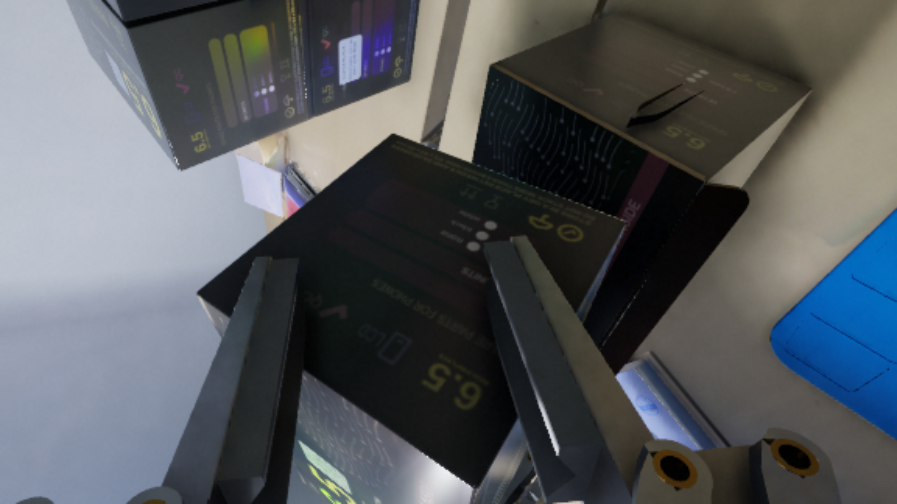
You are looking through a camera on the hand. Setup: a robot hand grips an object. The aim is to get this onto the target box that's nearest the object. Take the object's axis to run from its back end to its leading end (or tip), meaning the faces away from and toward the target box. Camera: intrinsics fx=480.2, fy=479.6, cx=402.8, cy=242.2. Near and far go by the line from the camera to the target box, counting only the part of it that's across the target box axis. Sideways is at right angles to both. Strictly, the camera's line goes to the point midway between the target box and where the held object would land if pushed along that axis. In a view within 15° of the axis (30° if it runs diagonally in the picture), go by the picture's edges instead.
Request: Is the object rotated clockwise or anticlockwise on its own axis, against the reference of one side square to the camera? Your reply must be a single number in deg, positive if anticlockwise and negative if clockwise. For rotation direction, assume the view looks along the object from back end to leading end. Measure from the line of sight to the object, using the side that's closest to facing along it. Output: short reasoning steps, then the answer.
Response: Across its leading end, its midline runs from (400, 269) to (568, 357)
Square to the camera, that would run from (401, 255) to (559, 369)
So it's rolled about 15° anticlockwise
Answer: +15

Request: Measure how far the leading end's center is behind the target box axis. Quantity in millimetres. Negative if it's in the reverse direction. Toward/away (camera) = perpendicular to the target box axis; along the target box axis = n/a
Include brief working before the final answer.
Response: Leading end at (477, 309), target box at (528, 266)
Gap along the axis ≈ 29.0 mm
Pushed straight on, it lands at (516, 281)
Its miss has a component of 19.3 px away from the viewer
Scale that way ≈ 1.19 px/mm
Offset = 19.3 / 1.19 = 16.2 mm
Answer: +16.2

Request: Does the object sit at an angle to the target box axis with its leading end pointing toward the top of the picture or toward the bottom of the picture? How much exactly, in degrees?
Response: Up, 15 deg

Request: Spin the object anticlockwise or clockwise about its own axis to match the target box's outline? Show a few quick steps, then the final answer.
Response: Across its leading end, its midline runs from (400, 269) to (568, 357)
Matched to the target box, that would run from (400, 266) to (567, 360)
So it's rolled about 4° anticlockwise
Answer: Clockwise

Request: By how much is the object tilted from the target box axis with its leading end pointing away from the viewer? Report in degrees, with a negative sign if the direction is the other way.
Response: +4

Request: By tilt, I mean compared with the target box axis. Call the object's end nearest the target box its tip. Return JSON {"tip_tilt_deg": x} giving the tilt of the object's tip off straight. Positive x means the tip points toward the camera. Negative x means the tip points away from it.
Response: {"tip_tilt_deg": -4}
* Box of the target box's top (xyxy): [444, 63, 709, 411]
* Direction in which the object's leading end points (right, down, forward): [0.57, -0.61, 0.55]
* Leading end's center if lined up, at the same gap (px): (488, 295)
